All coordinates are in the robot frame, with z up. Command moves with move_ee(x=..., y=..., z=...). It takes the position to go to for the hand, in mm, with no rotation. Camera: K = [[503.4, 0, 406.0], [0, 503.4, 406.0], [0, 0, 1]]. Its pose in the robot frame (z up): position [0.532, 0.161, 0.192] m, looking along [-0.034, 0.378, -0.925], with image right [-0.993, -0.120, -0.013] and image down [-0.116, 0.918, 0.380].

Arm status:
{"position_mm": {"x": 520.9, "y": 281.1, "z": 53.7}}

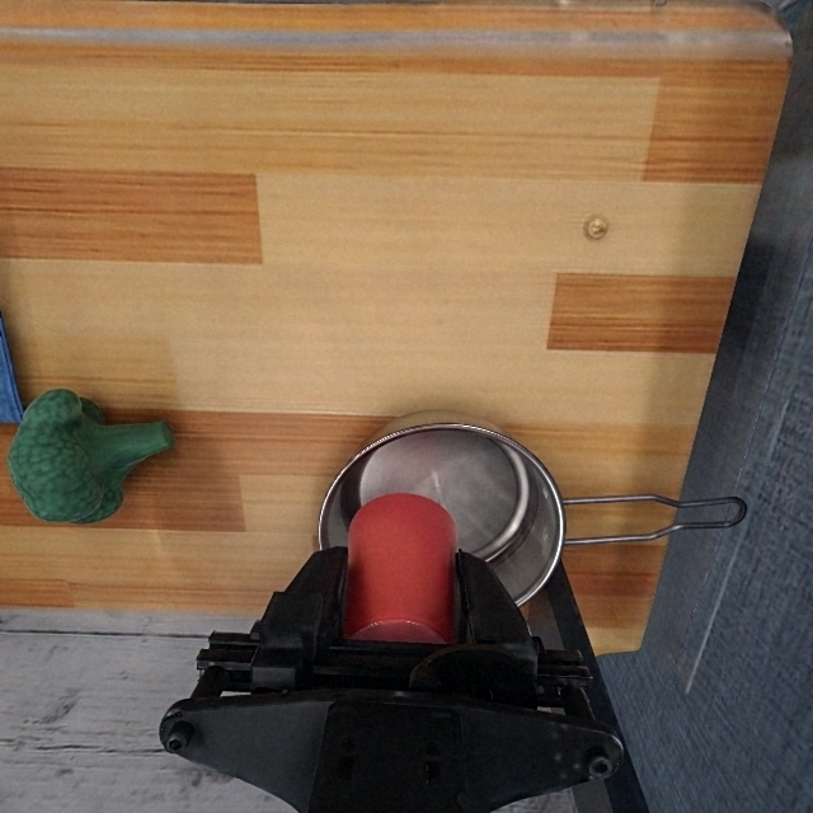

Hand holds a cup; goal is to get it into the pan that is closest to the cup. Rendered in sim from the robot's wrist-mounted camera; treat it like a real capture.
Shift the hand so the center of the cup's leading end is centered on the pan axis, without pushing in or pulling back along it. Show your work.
Now at {"x": 520.9, "y": 281.1, "z": 53.7}
Move by {"x": -14.8, "y": -1.7, "z": 0.0}
x: 520.9 - 14.8 = 506.1
y: 281.1 - 1.7 = 279.4
z: 53.7 + 0.0 = 53.7
Answer: move_ee(x=506.1, y=279.4, z=53.7)

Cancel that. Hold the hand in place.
move_ee(x=520.9, y=281.1, z=53.7)
